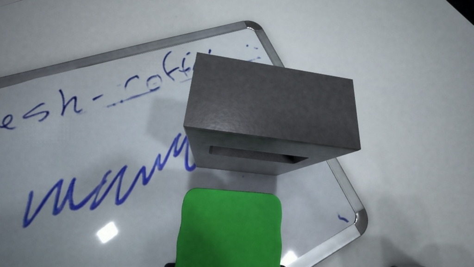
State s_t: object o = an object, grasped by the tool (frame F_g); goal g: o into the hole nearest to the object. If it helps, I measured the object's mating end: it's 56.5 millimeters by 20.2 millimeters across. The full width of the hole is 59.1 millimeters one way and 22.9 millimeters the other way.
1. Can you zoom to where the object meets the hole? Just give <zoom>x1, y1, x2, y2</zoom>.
<zoom>120, 47, 340, 267</zoom>
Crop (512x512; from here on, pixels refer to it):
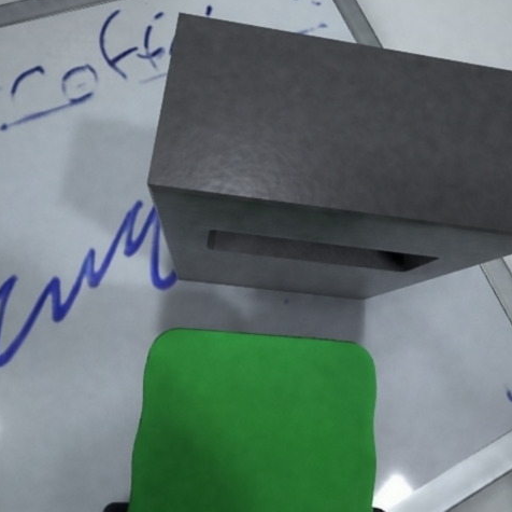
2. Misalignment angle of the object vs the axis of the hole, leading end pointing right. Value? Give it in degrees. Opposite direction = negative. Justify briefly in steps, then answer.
Leading end at [263, 333]
30 mm back along its center line: [254, 461]
If it were straight, that would be at [251, 461]
The difference has a component of 2.6 px right
At about 4.12 px/mm, that's 2.6 / 4.12 = 0.6 mm
Its tail end leans asin(0.6 / 30) = 1° that way, so its leading end points left
So: -1
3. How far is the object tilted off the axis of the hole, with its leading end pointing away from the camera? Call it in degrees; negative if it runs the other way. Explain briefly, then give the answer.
If it were straight, the object would be seen about 87° from end-on
It's seen about 88° from end-on
Its tail end leans 88 - 87 = 1° away from the camera, so its leading end points towards the camera
So: -1
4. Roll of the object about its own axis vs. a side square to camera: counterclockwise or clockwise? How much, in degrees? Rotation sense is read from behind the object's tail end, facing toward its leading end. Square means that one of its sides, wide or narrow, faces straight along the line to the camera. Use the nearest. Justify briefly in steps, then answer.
Across its leading end, its midline runs from [168, 326] to [353, 339]
Square to the camera, that would run from [169, 326] to [356, 339]
So it's rolled about 7° clockwise
So: 7 deg clockwise
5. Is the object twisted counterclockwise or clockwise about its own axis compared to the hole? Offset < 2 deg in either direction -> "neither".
neither
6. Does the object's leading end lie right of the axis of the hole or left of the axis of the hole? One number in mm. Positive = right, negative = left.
-12.9
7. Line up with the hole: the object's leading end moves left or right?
Right
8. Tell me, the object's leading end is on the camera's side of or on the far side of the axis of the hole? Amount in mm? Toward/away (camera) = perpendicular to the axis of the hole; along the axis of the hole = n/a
4.1 mm to the far side
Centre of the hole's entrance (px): [317, 253]
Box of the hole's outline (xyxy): [206, 229, 442, 272]
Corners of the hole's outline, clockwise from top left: [208, 229], [442, 257], [404, 272], [206, 249]
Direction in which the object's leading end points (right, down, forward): [0.07, -0.95, 0.31]
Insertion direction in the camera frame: [0.09, -0.94, 0.32]
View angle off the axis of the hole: 77 deg
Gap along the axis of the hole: 21.6 mm
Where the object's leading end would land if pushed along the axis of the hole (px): [270, 252]
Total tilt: 1 deg
